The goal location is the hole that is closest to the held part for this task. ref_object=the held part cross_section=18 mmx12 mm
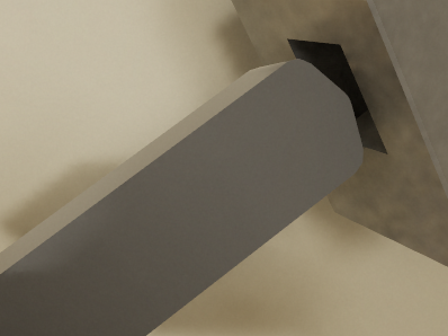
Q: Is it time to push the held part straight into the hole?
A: Not yet. Twist the held part 13° clockwise, as seen from its rear end. Move the held part 1.8 mm to the far side. Then push it straight in.

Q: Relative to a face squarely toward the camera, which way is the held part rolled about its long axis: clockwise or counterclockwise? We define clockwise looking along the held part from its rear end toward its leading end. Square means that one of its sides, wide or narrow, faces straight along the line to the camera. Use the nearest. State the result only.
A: Clockwise

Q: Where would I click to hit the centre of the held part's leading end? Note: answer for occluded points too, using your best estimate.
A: (325, 99)

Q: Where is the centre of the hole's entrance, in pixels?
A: (336, 94)

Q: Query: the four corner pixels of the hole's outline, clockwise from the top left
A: (286, 38), (340, 44), (388, 154), (332, 136)

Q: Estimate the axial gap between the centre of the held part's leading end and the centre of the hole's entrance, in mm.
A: 2.6 mm

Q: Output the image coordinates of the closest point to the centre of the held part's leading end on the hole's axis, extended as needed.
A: (322, 104)

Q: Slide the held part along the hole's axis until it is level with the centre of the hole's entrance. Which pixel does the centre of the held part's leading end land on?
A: (339, 89)

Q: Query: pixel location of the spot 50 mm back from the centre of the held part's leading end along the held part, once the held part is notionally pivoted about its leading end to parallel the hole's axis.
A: (37, 313)
